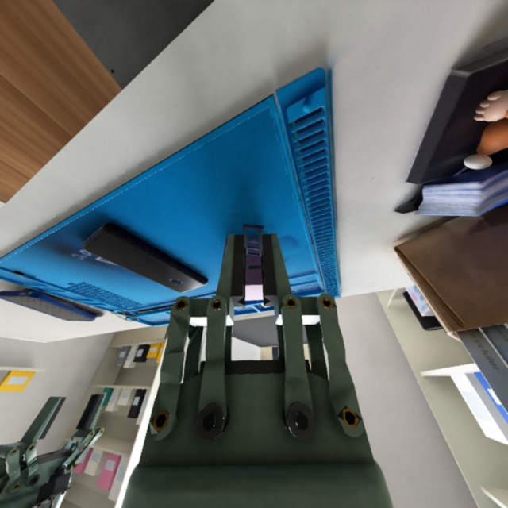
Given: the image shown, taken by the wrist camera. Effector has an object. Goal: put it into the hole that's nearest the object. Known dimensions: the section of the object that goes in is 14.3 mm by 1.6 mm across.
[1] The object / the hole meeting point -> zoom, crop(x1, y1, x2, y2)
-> crop(210, 210, 310, 310)
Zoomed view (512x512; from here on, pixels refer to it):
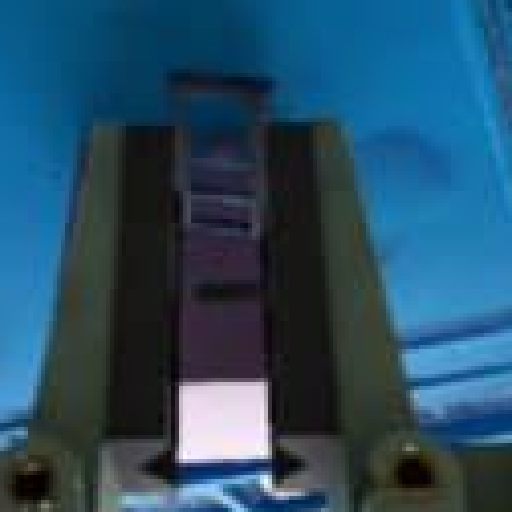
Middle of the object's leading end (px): (223, 227)
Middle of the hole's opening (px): (233, 291)
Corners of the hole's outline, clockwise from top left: (194, 284), (273, 280), (274, 297), (193, 301)
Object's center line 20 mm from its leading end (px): (217, 156)
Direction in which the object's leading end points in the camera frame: [0.04, 0.56, 0.83]
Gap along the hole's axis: 31 mm
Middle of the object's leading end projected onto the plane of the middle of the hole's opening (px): (238, 318)

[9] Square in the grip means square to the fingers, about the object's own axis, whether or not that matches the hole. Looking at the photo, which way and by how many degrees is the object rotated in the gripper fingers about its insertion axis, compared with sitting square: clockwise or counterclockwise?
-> clockwise, 10°

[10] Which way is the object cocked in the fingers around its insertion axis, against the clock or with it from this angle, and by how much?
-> With the clock, 10°

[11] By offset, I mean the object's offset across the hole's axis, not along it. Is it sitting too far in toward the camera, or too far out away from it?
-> Too far in toward the camera

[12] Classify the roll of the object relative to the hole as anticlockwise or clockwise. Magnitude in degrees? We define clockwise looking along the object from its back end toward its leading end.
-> 9° clockwise

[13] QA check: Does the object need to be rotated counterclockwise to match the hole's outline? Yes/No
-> Yes

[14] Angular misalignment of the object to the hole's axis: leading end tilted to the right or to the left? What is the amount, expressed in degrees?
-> 3° left

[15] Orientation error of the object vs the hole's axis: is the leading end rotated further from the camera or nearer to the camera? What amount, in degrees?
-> 5° further
